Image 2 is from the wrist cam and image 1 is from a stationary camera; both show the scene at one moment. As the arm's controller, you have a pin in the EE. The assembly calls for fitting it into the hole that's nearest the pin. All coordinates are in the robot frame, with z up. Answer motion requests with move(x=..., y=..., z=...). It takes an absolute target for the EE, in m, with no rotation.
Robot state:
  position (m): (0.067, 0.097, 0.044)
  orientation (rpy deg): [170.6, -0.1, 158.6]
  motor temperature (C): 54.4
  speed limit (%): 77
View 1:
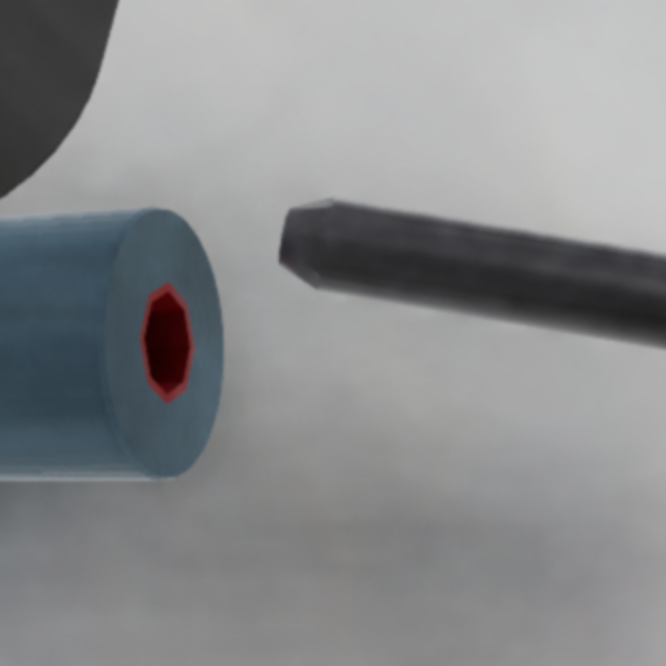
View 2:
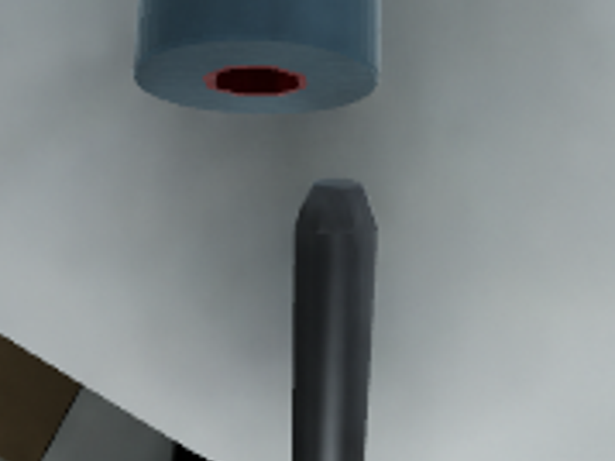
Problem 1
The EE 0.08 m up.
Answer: move(x=0.067, y=0.097, z=0.124)
